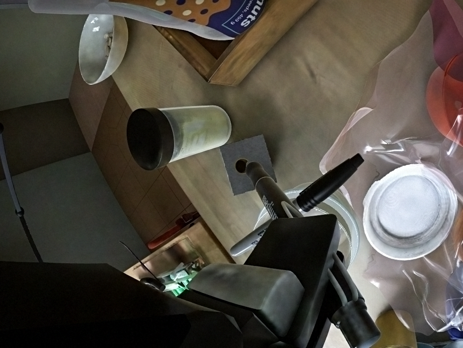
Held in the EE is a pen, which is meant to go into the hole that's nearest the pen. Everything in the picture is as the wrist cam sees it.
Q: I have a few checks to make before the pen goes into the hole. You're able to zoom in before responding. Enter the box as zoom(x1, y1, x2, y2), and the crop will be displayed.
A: zoom(190, 120, 290, 220)
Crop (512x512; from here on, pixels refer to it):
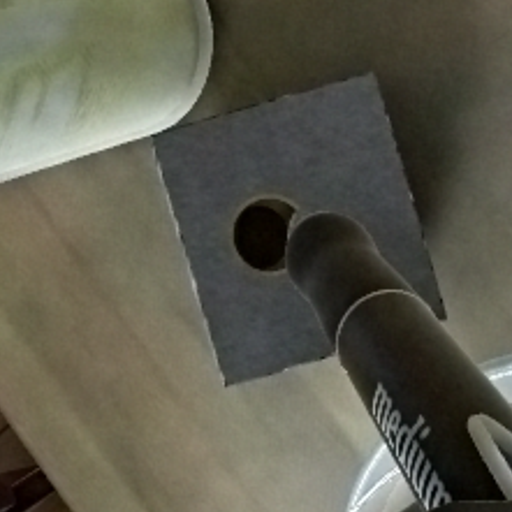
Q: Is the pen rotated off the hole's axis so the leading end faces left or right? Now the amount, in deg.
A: Left, 3 deg
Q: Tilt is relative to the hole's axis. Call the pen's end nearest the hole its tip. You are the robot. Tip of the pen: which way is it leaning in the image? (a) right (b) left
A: b
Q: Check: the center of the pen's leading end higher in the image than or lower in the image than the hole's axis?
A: Higher
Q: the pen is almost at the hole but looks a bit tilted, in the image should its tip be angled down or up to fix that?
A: its tip should be angled down.
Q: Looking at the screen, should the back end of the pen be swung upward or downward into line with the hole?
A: upward
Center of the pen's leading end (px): [301, 217]
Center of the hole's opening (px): [269, 234]
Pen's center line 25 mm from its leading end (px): [335, 266]
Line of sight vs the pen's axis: 17 deg
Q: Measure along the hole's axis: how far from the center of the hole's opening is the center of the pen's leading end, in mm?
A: Can't tell exactly when looking along the axis: about 15 to 35 mm. A look from the side would settle it.
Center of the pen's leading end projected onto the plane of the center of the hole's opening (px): [284, 222]
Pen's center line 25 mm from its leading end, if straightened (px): [325, 211]
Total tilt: 16 deg
